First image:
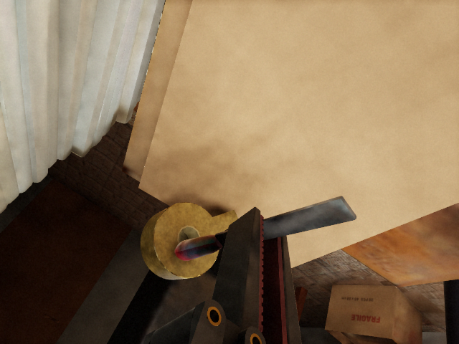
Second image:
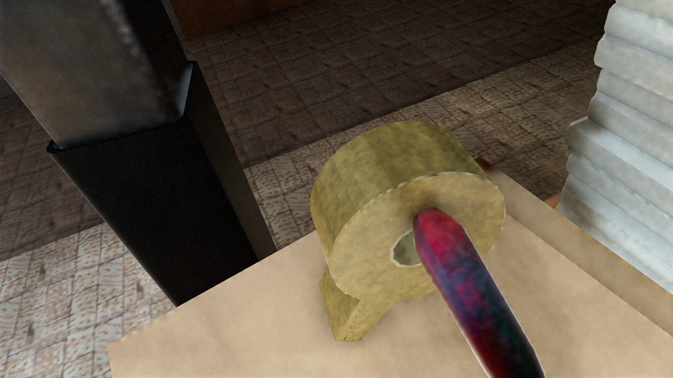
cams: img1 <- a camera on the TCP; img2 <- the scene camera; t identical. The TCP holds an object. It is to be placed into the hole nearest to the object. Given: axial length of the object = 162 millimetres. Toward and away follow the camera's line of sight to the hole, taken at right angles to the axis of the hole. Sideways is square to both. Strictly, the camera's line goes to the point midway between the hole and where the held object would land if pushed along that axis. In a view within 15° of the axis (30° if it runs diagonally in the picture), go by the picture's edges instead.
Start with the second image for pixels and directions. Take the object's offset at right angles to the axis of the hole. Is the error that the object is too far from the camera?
No

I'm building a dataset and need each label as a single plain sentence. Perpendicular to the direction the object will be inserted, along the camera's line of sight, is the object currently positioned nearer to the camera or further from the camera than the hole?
It is positioned nearer to the camera.

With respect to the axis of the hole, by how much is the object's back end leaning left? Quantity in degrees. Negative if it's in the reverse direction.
1

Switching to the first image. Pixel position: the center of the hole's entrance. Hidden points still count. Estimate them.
[189, 238]

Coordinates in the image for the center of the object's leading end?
[179, 252]

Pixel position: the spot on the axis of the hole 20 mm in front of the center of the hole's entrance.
[200, 234]

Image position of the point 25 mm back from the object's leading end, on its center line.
[194, 248]

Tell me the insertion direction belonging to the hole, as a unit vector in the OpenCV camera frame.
[-0.58, 0.32, 0.75]

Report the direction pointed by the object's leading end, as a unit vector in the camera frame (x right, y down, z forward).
[-0.59, 0.32, 0.74]

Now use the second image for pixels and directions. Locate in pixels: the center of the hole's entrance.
[420, 246]

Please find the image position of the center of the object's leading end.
[426, 218]

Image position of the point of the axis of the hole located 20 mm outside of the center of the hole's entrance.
[445, 292]

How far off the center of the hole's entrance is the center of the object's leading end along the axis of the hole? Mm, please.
1.1 mm

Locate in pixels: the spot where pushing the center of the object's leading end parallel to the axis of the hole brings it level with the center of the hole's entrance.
[425, 215]

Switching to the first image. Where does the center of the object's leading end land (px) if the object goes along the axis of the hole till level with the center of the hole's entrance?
[179, 252]
